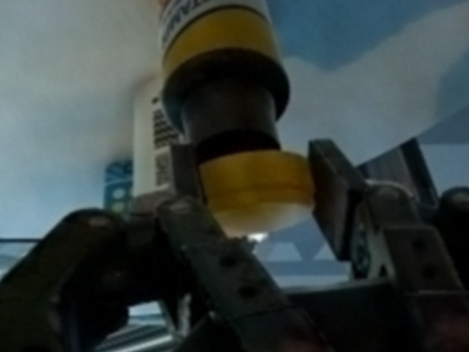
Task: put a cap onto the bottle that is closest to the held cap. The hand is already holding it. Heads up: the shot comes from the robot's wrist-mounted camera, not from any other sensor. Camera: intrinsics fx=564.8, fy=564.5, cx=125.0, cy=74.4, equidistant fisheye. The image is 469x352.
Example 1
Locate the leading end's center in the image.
(247, 175)

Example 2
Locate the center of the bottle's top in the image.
(235, 159)

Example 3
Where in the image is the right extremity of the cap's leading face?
(310, 165)

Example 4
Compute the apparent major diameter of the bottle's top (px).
95 px

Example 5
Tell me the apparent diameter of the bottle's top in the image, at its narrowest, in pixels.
55 px

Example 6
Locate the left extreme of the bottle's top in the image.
(188, 166)

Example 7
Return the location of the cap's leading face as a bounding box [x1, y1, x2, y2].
[184, 150, 310, 195]

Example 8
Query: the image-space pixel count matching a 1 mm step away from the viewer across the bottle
1.8

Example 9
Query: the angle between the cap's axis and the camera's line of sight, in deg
71.2 deg

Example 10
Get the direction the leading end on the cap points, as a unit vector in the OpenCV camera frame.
[-0.04, -0.86, 0.50]

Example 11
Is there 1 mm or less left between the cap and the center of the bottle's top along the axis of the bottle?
no

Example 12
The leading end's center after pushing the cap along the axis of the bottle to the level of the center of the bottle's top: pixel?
(243, 148)

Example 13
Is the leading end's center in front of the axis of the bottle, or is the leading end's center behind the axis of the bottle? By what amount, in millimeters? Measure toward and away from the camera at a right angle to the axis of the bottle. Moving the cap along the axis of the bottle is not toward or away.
in front, 5.4 mm

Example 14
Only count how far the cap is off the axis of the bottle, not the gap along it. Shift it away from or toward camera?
Away

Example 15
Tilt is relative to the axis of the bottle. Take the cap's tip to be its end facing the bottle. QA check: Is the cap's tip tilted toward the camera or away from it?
The tip is tilted 15.4° toward the camera.

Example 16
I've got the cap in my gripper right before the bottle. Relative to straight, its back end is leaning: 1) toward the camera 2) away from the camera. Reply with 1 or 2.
2
